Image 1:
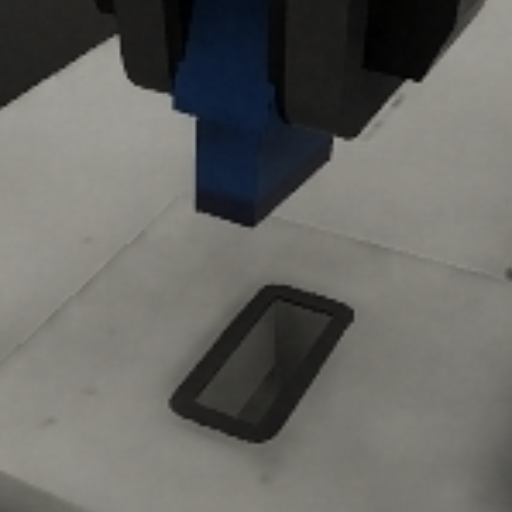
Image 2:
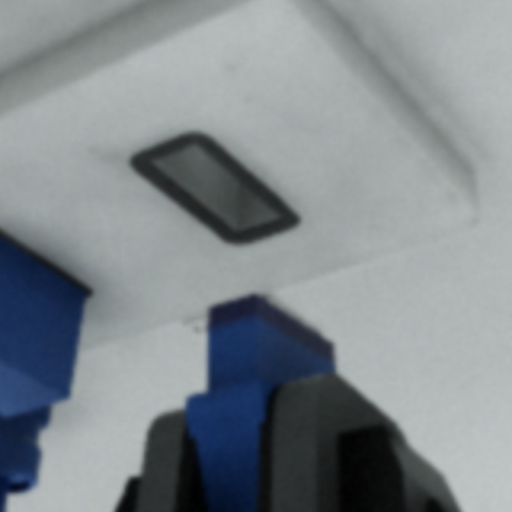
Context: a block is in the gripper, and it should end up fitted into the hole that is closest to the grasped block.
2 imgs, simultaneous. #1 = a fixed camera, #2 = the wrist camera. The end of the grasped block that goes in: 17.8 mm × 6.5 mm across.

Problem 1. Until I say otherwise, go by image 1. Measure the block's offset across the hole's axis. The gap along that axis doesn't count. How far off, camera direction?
8.2 mm too far from the camera.
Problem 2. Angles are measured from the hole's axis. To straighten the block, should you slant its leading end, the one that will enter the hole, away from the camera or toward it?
away
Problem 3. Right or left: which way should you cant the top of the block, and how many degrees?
Left, 3 degrees
